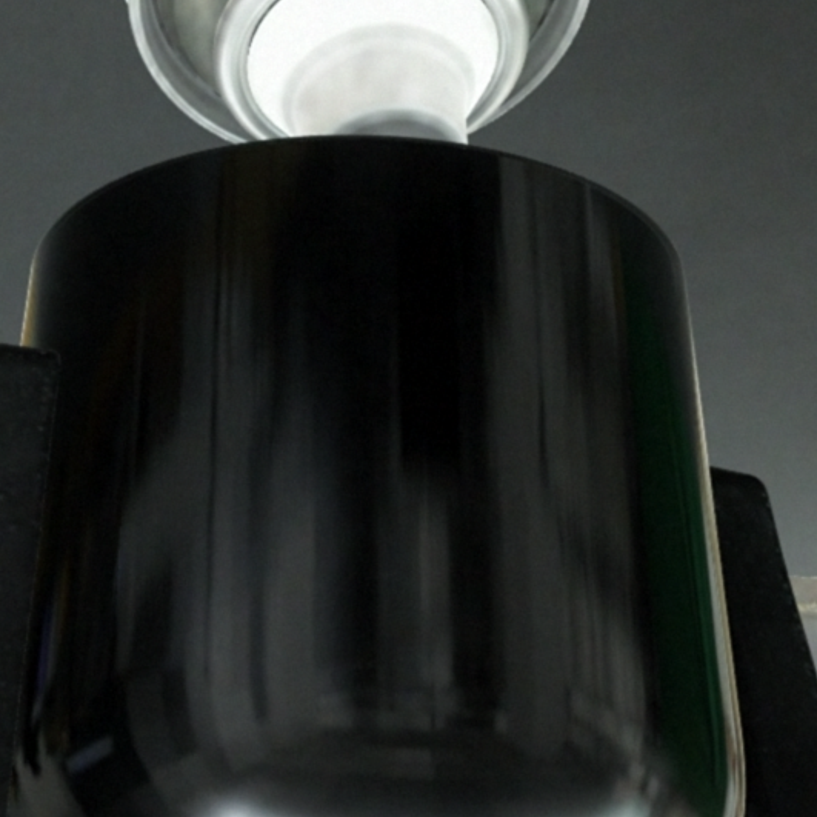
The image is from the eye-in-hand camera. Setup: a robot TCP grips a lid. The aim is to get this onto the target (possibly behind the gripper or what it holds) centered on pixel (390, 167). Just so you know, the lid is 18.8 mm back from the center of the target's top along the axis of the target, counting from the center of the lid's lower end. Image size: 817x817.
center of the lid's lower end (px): (352, 306)
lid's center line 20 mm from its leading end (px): (350, 547)
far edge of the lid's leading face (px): (382, 417)
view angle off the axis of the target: 47.2 deg
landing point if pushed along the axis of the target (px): (331, 145)
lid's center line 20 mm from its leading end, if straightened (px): (381, 526)
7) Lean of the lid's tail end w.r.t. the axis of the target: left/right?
left
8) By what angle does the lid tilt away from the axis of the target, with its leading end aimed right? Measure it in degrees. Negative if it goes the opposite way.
+7.7
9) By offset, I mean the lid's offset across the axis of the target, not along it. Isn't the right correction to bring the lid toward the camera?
No
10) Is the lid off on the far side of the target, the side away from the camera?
No
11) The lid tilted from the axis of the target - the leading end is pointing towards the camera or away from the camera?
towards
